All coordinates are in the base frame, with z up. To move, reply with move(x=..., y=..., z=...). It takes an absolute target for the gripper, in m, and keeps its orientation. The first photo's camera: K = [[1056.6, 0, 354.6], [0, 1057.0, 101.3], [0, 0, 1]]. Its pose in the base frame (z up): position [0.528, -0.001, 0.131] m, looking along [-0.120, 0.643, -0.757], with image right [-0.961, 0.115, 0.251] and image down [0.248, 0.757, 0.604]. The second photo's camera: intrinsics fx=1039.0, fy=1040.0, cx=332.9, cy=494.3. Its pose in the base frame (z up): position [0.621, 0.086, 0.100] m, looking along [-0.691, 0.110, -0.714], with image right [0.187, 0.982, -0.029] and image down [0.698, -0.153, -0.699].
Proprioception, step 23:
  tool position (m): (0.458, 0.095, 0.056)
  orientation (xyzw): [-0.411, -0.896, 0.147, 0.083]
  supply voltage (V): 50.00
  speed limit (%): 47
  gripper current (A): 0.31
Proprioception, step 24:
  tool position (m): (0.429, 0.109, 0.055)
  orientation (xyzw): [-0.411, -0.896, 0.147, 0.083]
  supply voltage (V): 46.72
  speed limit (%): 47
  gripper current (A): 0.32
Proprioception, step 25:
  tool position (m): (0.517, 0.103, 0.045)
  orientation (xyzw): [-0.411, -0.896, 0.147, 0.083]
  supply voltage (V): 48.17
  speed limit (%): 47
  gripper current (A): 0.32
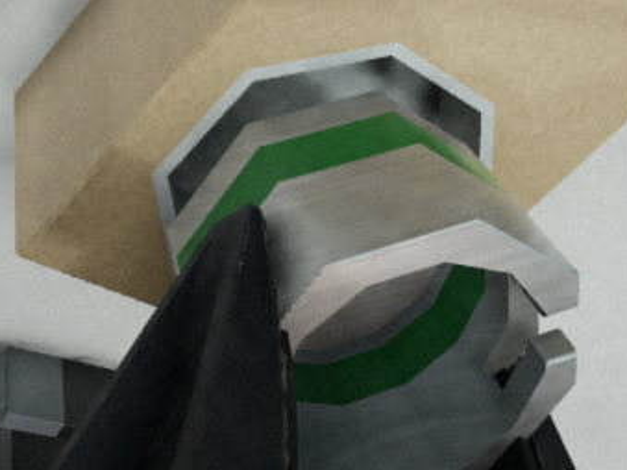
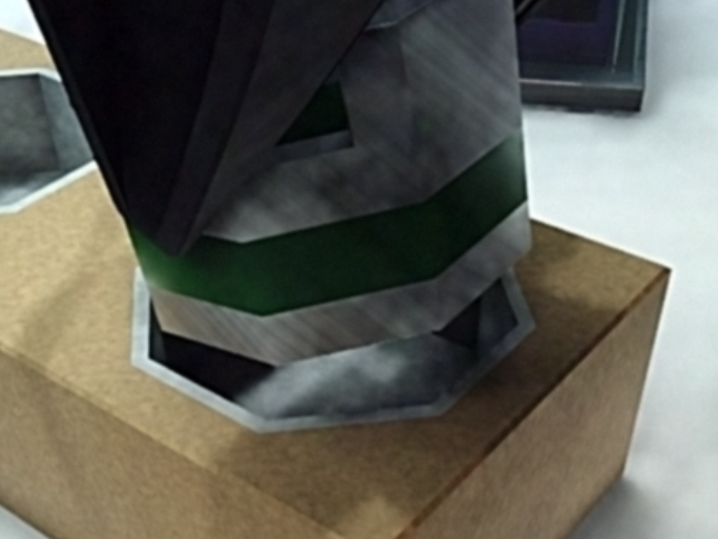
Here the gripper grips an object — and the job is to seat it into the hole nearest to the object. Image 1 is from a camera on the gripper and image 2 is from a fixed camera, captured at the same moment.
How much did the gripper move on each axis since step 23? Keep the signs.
(0.059, 0.008, -0.011)
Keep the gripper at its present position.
move(x=0.517, y=0.103, z=0.045)
